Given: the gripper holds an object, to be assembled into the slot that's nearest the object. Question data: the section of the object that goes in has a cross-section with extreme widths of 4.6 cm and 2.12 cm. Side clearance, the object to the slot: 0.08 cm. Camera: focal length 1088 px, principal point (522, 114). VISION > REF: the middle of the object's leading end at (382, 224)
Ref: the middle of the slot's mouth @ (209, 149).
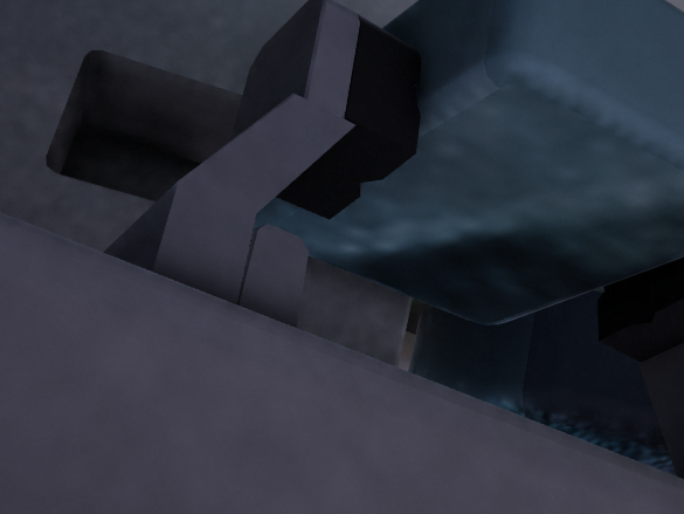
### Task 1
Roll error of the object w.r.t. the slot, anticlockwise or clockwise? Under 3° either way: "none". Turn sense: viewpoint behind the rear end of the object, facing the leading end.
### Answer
none
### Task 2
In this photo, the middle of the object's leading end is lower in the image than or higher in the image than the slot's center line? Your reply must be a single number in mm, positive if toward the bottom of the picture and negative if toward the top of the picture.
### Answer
16.0
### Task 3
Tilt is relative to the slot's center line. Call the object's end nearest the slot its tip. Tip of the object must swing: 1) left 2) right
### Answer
2
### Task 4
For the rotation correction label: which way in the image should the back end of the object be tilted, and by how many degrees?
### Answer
Left, 15.7°
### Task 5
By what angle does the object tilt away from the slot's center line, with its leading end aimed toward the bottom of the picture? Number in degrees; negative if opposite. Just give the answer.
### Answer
3.2
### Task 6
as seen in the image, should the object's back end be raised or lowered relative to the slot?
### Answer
it should be lowered.
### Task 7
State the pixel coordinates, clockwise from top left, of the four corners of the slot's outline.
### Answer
(88, 45), (358, 132), (328, 250), (40, 168)
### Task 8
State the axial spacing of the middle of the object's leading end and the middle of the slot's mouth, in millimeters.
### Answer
19.8 mm
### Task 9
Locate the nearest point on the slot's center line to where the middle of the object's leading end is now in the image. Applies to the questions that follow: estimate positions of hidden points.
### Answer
(229, 105)
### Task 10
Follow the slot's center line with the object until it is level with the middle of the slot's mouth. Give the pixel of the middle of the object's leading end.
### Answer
(350, 257)
